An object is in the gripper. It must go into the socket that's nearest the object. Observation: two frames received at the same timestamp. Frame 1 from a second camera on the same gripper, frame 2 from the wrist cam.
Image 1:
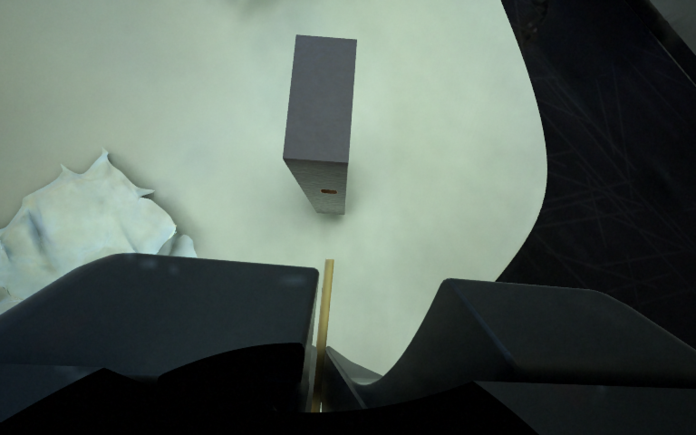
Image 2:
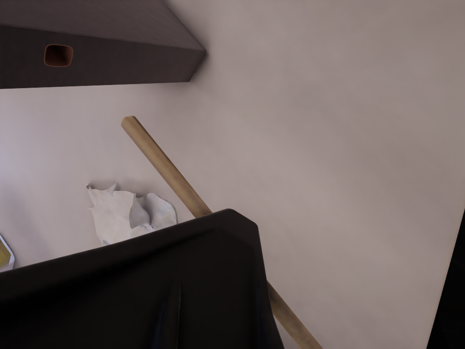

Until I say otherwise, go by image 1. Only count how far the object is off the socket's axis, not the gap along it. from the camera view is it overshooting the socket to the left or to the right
to the right

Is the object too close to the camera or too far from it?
Too far

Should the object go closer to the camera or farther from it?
Closer

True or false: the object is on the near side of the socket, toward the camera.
False
